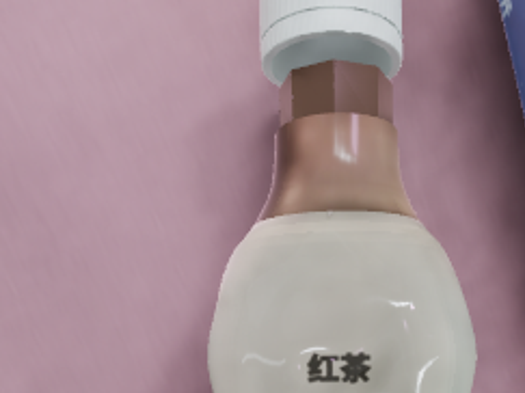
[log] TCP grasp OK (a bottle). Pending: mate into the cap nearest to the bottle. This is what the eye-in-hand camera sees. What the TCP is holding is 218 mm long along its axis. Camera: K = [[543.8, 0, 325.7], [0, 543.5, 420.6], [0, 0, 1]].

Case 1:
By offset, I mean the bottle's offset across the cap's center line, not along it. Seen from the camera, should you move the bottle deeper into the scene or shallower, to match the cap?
Shallower

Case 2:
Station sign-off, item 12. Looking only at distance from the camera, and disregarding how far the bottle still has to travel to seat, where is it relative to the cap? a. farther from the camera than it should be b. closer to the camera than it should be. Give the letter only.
a

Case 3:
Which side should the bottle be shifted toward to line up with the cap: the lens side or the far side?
the lens side

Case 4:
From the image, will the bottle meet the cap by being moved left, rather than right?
Yes

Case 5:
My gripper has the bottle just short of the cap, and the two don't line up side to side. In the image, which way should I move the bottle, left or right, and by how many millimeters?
Left, 0.9 mm

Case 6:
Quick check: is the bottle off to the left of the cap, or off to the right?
It's off to the right.
